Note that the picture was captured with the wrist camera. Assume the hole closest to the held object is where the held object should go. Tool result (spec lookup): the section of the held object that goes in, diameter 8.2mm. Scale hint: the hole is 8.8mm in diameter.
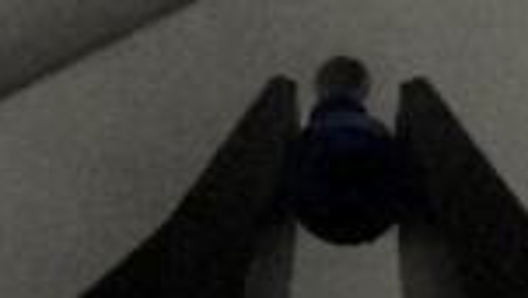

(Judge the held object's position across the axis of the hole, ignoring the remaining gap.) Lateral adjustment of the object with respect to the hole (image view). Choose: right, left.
Right
